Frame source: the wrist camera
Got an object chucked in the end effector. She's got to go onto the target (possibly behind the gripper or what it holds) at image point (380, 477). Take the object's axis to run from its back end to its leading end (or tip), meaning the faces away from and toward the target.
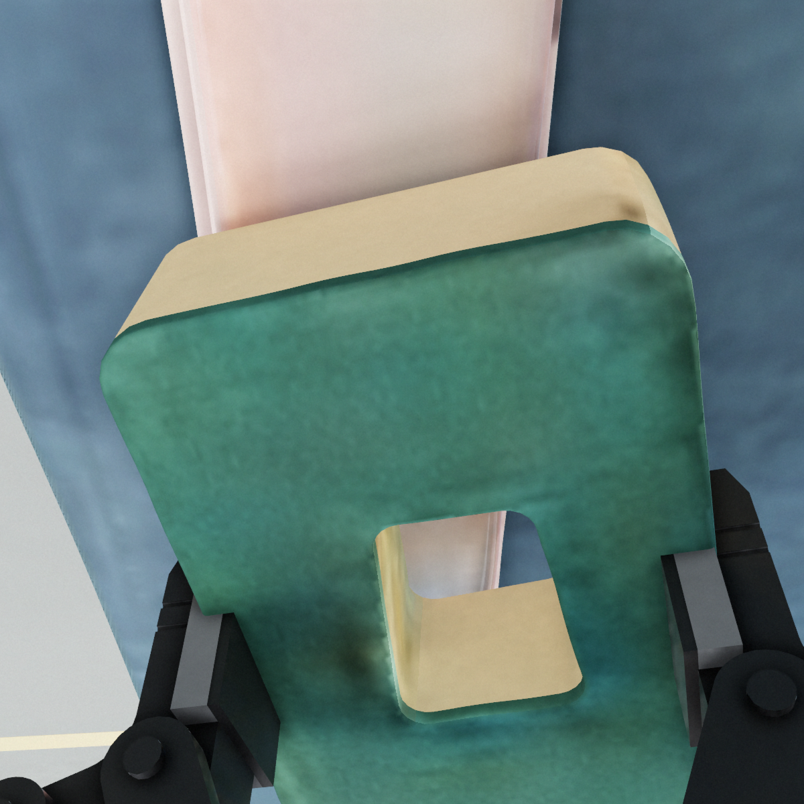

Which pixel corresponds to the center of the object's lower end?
(457, 509)

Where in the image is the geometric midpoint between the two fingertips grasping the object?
(450, 523)

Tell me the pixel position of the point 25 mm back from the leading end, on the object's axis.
(457, 618)

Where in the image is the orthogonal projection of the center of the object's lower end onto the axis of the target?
(385, 533)

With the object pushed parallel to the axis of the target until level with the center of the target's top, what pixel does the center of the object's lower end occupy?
(448, 454)

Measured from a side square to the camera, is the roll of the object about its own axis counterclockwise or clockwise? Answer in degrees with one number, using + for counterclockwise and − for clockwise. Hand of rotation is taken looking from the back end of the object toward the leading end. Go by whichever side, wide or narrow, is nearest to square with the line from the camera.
12

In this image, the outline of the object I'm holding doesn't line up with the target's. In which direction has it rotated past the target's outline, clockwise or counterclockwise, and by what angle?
Counterclockwise, 14°.

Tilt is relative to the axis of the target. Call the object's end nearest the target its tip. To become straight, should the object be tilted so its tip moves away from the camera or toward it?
It should be tilted so its tip moves toward the camera.

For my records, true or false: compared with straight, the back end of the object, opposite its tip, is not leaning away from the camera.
True

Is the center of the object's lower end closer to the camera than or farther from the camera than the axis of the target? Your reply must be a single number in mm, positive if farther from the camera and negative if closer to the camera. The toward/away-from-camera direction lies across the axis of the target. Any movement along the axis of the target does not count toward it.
-4

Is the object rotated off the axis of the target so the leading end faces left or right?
right
